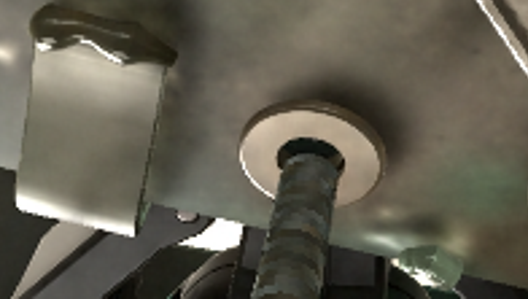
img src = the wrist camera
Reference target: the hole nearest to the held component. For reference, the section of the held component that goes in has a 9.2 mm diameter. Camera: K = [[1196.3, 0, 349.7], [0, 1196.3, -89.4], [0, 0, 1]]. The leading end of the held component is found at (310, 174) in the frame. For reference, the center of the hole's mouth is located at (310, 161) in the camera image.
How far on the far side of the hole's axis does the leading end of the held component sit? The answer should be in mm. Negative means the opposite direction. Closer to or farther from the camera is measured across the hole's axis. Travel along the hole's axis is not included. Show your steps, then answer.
Leading end at (310, 174), hole at (310, 161)
Gap along the axis ≈ 4.7 mm
Pushed straight in, it lands at (314, 152)
Its miss has a component of 9.8 px to the near side
Scale that way ≈ 4.36 px/mm
Offset = 9.8 / 4.36 = 2.2 mm
Final answer: -2.2
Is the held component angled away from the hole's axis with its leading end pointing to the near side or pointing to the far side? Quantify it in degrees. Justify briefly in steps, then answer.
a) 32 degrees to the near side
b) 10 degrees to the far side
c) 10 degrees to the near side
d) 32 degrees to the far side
Leading end at (310, 174)
20 mm back along its center line: (292, 262)
If it were straight, that would be at (290, 279)
The difference has a component of 15.3 px to the near side
At about 4.52 px/mm, that's 15.3 / 4.52 = 3.4 mm
Its rear end leans asin(3.4 / 20) = 10° that way, so its leading end points to the far side
Final answer: b
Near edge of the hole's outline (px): (315, 137)
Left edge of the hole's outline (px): (276, 155)
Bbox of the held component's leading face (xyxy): [281, 150, 338, 197]
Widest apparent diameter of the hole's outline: 70 px
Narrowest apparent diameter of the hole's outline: 48 px
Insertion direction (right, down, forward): [0.12, -0.57, 0.82]
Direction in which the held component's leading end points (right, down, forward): [0.09, -0.42, 0.90]
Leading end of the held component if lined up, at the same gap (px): (306, 183)
